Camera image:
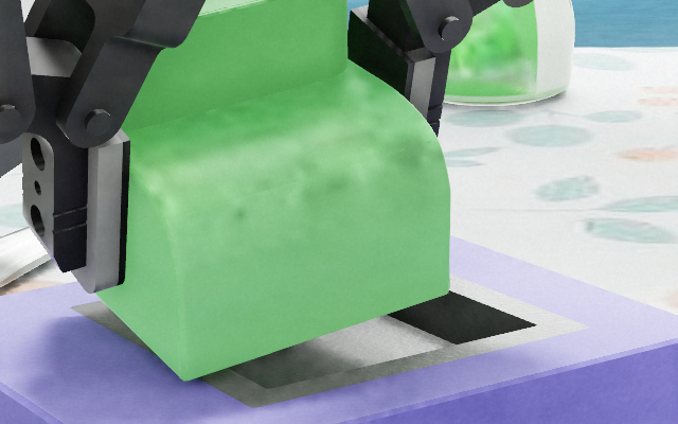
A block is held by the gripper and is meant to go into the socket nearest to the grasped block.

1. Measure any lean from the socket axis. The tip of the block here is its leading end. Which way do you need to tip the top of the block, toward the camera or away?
away
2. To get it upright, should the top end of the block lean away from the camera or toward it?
away
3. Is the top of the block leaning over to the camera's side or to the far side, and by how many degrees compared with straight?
To the camera's side, 14 degrees.
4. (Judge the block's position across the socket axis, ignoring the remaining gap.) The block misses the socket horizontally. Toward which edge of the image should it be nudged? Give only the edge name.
right
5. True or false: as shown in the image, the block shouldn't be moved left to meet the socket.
True
